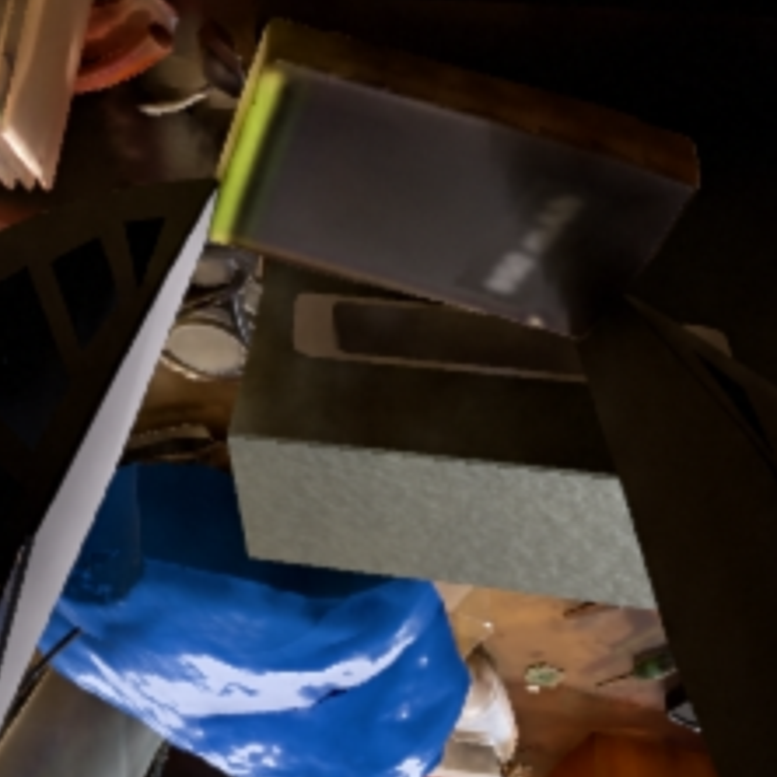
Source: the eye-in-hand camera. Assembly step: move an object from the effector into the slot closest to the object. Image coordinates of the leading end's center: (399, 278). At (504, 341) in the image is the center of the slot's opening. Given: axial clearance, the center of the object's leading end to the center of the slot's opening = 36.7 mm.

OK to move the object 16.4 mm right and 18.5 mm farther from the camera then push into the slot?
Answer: Not yet. Swing the object's tail end 15° left and 3° farther from the camera, pivoting on its leading end. Then make that move, and guide it straight in.
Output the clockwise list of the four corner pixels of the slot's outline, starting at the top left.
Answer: (333, 300), (685, 330), (696, 386), (325, 351)
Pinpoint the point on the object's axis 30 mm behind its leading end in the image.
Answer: (457, 136)
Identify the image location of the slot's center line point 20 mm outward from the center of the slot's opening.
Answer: (508, 262)
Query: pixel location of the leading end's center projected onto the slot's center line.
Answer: (511, 188)
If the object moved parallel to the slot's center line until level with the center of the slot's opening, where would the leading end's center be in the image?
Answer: (405, 433)
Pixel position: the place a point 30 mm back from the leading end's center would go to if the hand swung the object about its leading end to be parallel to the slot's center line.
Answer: (394, 118)
